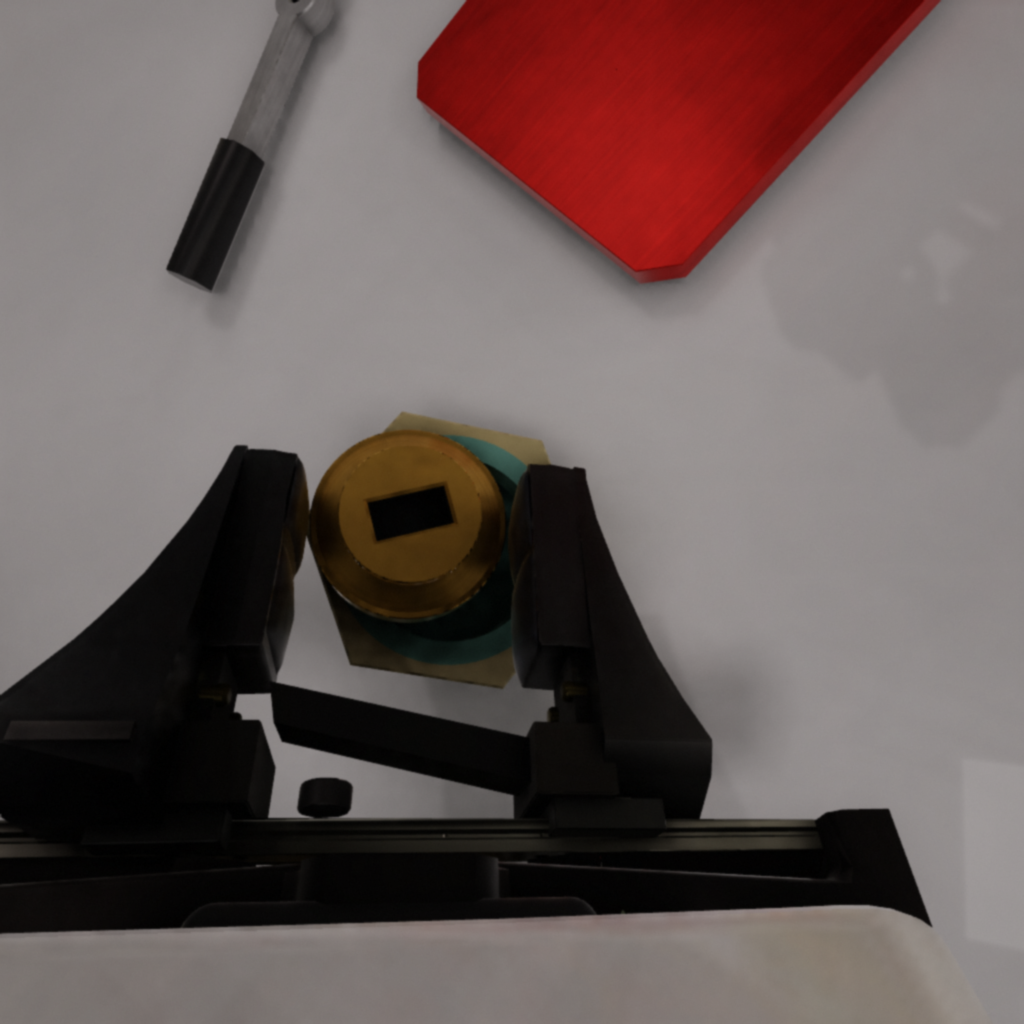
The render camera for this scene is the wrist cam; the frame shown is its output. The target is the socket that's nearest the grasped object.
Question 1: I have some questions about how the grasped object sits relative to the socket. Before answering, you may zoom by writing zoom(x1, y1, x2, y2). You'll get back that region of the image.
zoom(150, 310, 560, 720)
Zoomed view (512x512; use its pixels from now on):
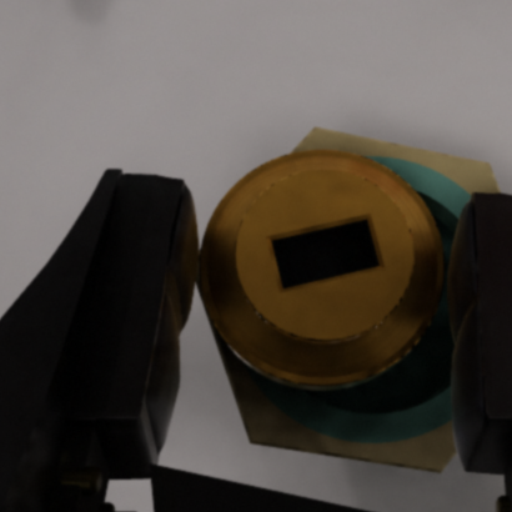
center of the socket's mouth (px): (376, 295)
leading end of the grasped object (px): (324, 274)
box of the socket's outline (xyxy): [258, 183, 489, 413]
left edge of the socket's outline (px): (257, 292)
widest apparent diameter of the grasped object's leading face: 233 px
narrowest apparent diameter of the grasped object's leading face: 223 px
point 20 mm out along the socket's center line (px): (386, 280)
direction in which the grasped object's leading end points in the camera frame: [-0.16, 0.25, 0.96]
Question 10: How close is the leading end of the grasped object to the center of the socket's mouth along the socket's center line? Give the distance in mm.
Can't tell exactly from nearly end-on: about 0 to 17 mm. A side view would help.
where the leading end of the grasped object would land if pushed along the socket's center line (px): (324, 276)
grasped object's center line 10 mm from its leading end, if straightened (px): (325, 266)
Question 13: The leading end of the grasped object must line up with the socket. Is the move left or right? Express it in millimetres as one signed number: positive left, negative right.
-10.0
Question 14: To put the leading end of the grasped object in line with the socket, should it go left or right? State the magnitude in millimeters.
right, 10.0 mm
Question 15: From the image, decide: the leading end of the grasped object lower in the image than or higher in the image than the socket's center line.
higher
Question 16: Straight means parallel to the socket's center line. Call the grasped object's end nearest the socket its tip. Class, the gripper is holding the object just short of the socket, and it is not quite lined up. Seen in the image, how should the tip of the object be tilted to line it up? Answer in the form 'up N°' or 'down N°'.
up 4°
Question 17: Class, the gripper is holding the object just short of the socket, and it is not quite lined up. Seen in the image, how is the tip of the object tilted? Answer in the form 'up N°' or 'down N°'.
down 4°
